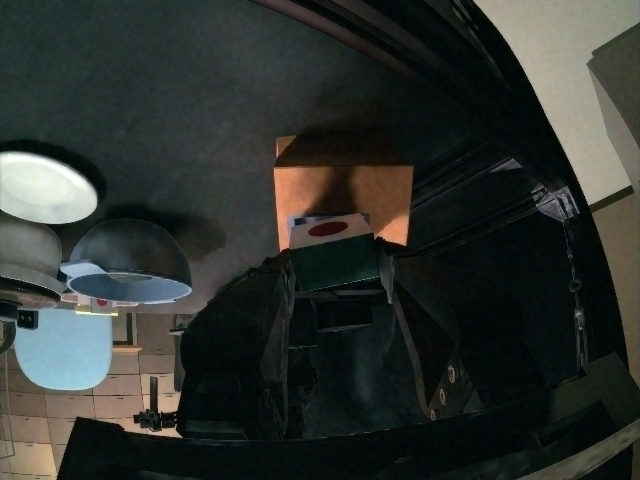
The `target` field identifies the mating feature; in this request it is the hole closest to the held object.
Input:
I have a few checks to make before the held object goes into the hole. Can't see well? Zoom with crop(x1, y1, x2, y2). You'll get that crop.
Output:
crop(260, 170, 410, 320)
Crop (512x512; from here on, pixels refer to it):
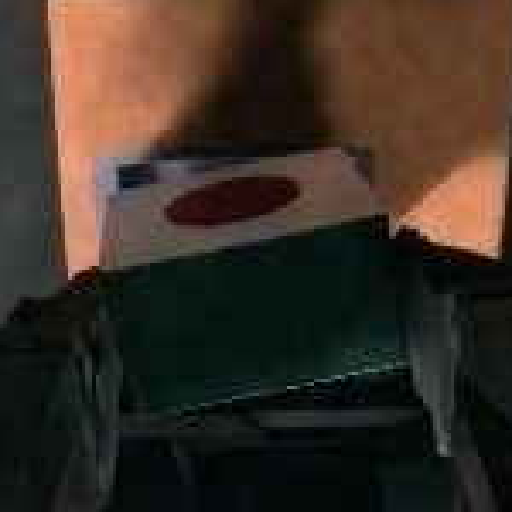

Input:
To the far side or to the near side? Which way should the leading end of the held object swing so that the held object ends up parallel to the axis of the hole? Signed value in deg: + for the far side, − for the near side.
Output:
-9

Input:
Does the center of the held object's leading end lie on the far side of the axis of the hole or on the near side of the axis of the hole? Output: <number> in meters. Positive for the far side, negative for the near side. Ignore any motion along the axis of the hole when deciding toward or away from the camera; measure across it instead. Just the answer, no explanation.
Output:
0.0000

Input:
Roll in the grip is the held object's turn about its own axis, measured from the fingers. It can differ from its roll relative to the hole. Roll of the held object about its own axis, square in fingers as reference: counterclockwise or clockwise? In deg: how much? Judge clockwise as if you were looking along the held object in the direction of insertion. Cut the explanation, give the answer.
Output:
7 degrees counterclockwise

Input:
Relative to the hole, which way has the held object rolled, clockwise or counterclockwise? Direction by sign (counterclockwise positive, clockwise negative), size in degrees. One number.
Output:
10
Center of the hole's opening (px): (234, 223)
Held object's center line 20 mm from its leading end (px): (247, 276)
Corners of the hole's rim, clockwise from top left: (112, 162), (354, 154), (348, 281), (120, 290)
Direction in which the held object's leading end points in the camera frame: [-0.04, -0.31, 0.95]
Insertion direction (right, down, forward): [-0.04, -0.46, 0.89]
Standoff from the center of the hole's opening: 0.0026 m
